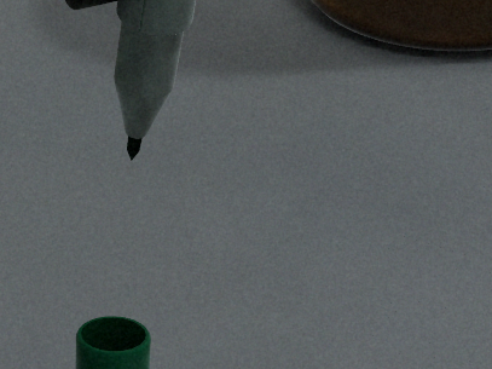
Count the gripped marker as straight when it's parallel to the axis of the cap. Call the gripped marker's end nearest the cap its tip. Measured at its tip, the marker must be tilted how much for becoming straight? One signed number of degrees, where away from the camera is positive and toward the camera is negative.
-11°

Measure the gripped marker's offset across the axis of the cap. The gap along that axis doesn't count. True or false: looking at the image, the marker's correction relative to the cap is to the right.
False

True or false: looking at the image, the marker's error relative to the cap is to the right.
True

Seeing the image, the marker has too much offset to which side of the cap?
The right

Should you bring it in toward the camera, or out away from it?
In toward the camera

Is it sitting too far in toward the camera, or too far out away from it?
Too far out away from it

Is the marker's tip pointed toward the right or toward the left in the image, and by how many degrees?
Toward the left, 6°

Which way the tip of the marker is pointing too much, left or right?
It points too much to the left.

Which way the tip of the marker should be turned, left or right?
It should be turned to the right.
